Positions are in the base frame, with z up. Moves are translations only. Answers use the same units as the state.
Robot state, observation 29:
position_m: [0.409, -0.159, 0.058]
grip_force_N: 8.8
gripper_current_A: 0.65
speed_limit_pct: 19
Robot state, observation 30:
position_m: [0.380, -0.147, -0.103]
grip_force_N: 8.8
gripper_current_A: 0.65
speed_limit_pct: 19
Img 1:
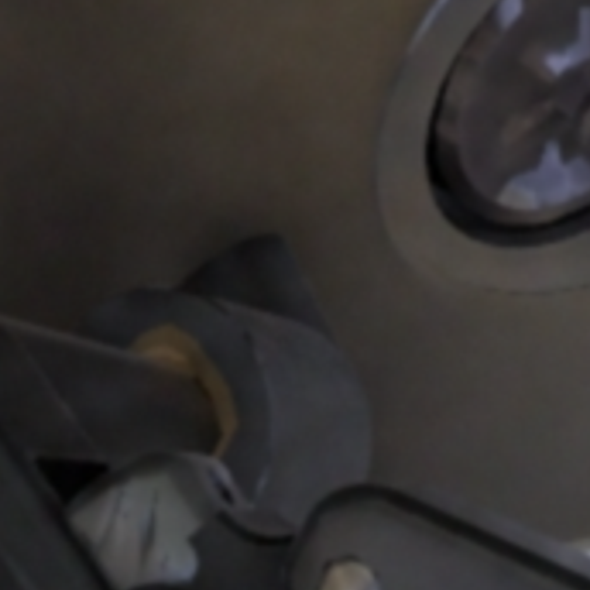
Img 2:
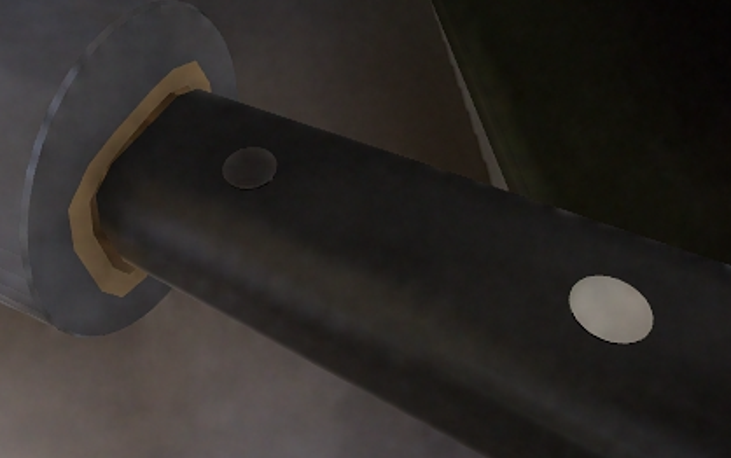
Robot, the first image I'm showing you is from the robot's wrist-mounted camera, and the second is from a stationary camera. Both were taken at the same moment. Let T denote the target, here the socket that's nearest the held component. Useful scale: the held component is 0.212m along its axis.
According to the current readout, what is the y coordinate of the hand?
-0.147 m

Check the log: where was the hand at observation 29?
[0.409, -0.159, 0.058]

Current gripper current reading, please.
0.65 A
